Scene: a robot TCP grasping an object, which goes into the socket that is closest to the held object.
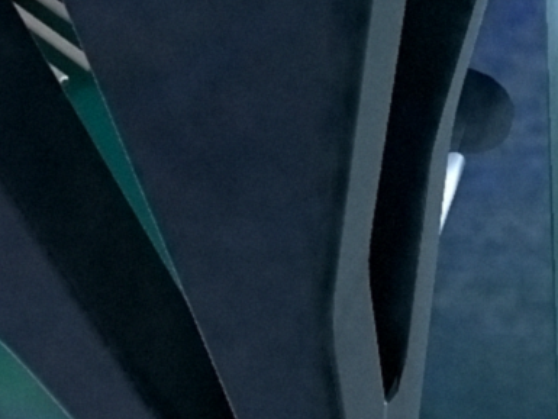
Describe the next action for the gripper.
It's lined up and straight, so push it straight in.
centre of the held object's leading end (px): x=455, y=158
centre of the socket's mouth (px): x=464, y=111
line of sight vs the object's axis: 35 degrees
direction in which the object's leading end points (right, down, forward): [0.12, -0.51, 0.85]
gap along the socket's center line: 0.71 cm
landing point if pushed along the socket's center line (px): x=467, y=123
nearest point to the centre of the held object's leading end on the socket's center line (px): x=452, y=145
